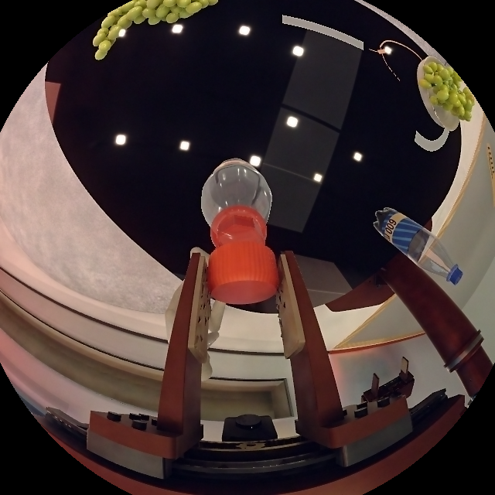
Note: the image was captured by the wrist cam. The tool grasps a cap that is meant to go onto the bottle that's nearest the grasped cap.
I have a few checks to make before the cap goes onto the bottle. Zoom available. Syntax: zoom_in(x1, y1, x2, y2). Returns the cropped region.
zoom_in(170, 210, 280, 320)
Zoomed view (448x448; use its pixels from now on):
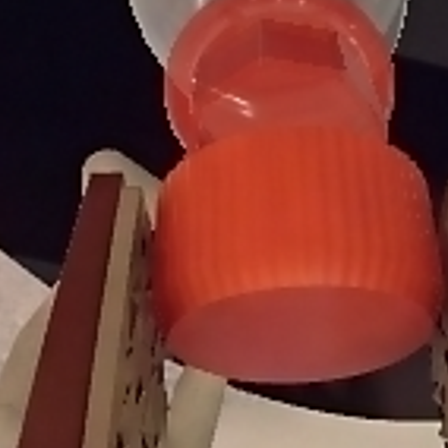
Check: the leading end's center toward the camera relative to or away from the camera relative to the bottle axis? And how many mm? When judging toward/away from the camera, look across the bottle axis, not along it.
away, 2.8 mm
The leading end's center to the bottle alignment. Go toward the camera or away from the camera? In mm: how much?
toward, 2.8 mm
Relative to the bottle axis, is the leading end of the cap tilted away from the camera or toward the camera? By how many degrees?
toward, 25°
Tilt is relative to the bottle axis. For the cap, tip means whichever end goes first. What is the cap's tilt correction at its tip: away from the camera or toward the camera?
The tip needs 25° away from the camera.
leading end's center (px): [292, 208]
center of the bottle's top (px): [284, 152]
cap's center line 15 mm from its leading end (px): [300, 332]
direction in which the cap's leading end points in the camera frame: [-0.07, -0.81, 0.58]
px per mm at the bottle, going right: 8.4
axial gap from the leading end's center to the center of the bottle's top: 7.7 mm
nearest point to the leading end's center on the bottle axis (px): [287, 187]
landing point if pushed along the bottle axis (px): [289, 171]
